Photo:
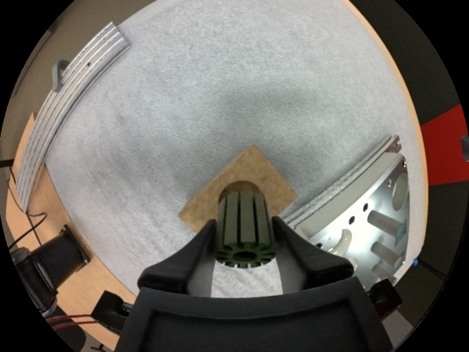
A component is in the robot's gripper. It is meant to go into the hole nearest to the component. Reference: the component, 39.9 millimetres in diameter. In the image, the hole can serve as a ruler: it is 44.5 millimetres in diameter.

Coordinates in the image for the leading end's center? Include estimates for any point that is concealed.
(243, 209)
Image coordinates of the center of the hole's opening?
(242, 204)
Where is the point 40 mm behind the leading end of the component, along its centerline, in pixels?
(244, 253)
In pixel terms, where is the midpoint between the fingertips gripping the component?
(244, 227)
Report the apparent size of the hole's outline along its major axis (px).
48 px
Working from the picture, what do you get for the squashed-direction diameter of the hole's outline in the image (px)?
45 px
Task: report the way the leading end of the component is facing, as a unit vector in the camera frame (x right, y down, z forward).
[0.02, -0.57, 0.82]
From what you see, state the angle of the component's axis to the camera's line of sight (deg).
47 deg
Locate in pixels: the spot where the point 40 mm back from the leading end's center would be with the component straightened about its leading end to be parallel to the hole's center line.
(252, 232)
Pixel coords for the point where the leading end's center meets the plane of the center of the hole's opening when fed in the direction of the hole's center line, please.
(241, 202)
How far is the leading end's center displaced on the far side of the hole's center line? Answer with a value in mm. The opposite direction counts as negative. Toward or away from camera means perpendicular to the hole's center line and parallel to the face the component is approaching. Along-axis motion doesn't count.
-2
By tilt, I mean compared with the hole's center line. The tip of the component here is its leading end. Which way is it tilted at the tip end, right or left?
right
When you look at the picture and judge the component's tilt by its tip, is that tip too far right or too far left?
The tip is too far right.
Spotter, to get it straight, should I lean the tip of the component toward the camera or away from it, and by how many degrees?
Away from the camera, 24°
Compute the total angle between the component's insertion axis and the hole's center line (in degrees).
27 deg
